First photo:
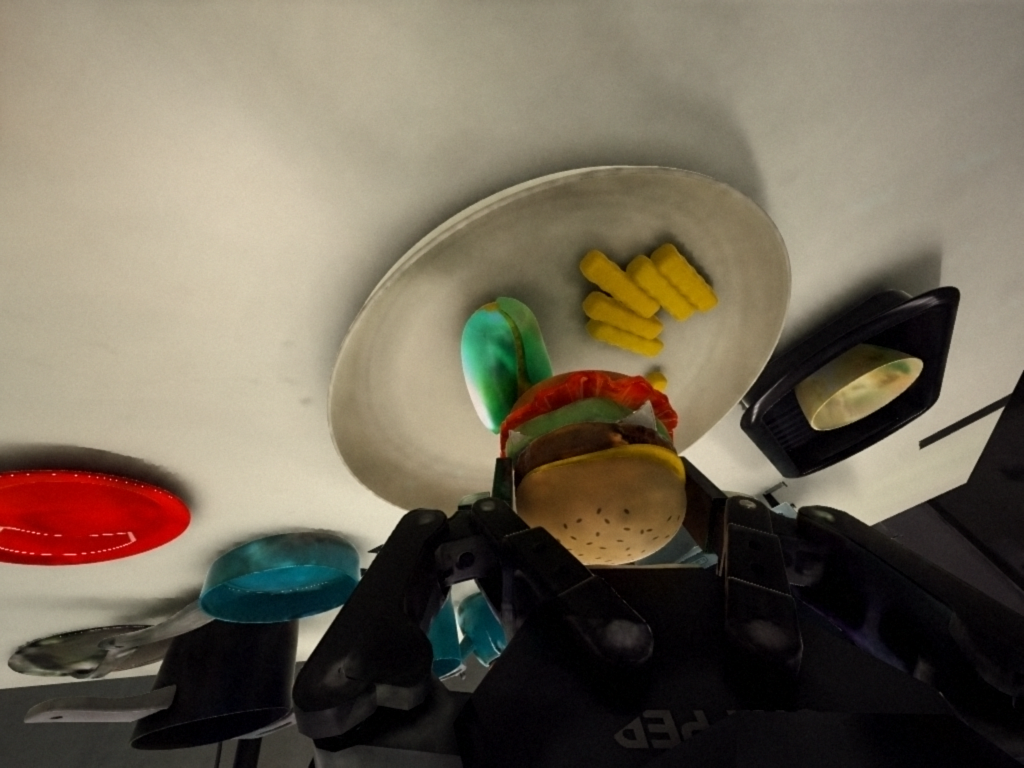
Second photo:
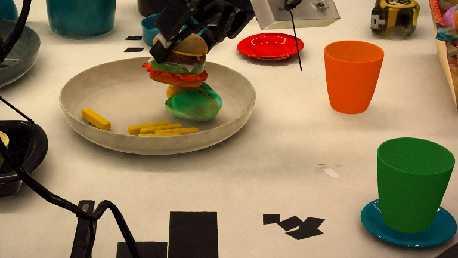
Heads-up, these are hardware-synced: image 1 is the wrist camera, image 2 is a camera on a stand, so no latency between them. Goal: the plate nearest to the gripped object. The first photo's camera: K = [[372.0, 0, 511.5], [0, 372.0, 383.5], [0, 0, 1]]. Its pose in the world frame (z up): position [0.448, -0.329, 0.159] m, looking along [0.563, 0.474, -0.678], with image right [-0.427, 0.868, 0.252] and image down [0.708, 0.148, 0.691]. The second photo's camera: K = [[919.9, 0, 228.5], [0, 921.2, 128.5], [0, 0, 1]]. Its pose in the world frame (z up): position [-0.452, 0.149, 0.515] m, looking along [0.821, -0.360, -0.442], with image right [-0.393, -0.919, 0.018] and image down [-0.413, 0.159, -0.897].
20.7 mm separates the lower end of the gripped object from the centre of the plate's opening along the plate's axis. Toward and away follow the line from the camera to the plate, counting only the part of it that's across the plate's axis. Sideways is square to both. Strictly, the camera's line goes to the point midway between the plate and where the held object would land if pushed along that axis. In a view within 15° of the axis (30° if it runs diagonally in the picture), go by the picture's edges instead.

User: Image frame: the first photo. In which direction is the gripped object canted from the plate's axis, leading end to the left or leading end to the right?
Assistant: Right

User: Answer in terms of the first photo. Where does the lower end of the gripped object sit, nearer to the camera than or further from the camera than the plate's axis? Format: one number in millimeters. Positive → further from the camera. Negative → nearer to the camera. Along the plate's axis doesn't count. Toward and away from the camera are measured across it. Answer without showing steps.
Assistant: -24.1

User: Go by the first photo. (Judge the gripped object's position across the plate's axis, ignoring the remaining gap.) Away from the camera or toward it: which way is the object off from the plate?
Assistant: toward
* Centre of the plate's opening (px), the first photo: (572, 413)
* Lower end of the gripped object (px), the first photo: (580, 416)
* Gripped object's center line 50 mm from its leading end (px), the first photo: (597, 520)
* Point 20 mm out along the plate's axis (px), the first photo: (586, 441)
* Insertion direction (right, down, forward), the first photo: [-0.25, -0.69, 0.68]
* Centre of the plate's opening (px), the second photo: (158, 92)
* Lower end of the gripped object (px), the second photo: (175, 80)
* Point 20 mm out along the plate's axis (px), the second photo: (158, 78)
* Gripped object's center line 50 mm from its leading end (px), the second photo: (180, 41)
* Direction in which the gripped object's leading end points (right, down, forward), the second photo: [-0.14, 0.96, 0.23]
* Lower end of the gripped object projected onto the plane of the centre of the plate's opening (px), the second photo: (175, 96)
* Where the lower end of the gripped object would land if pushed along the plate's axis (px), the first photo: (565, 386)

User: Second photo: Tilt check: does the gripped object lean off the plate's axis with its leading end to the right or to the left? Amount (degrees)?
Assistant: Left, 8 degrees

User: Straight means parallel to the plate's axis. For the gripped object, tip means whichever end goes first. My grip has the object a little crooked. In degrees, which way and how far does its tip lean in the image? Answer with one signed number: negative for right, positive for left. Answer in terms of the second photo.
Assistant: 8°
